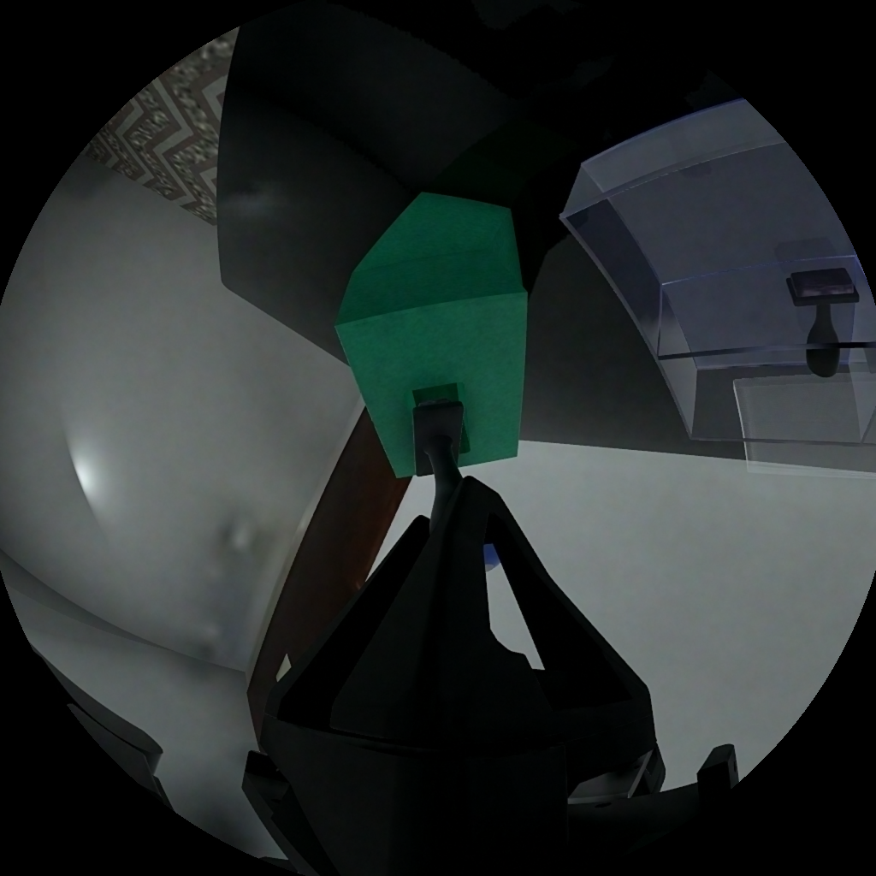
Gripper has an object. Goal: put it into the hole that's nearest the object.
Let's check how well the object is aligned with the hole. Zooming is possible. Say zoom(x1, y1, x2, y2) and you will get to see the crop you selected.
zoom(320, 350, 510, 540)
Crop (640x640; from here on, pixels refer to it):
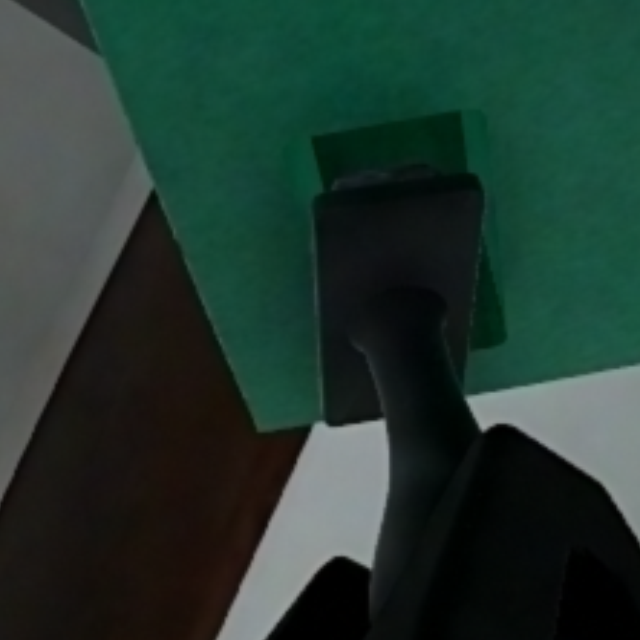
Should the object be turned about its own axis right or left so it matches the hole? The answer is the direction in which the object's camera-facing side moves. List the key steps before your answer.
Across its leading end, its midline runs from (331, 277) to (431, 262)
Matched to the hole, that would run from (332, 283) to (431, 256)
So it's rolled about 9° right
So: Left
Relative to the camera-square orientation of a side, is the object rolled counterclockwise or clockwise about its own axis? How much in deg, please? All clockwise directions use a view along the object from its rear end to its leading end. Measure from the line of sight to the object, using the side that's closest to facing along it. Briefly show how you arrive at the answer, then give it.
Across its leading end, its midline runs from (331, 277) to (431, 262)
Square to the camera, that would run from (333, 285) to (431, 255)
So it's rolled about 12° clockwise
So: Clockwise, 12 deg
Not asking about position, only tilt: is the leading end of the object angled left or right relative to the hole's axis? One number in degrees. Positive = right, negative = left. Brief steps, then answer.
Leading end at (382, 270)
30 mm back along its center line: (445, 475)
If it were straight, that would be at (413, 482)
The difference has a component of 32.3 px right
At about 9.63 px/mm, that's 32.3 / 9.63 = 3.4 mm
Its rear end leans asin(3.4 / 30) = 7° that way, so its leading end points left
So: -7
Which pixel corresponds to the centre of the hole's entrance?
(407, 255)
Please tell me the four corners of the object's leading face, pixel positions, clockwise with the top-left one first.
(328, 172), (439, 157), (425, 349), (334, 364)
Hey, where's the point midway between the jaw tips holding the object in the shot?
(458, 527)
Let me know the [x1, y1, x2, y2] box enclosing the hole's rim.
[278, 105, 508, 373]
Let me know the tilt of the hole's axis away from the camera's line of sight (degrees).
47 deg
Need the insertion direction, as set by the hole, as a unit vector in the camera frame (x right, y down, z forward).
[-0.12, -0.75, 0.65]
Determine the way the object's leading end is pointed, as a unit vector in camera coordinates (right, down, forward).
[-0.23, -0.73, 0.65]
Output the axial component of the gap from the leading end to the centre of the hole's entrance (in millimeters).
2.3 mm
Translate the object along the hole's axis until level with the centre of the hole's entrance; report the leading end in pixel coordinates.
(380, 256)
